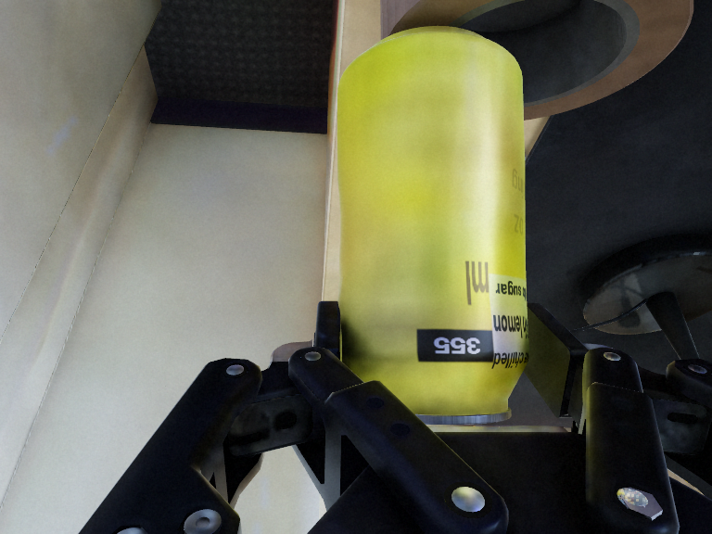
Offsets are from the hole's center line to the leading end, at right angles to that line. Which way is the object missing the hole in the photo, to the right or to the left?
It's missing it to the left.
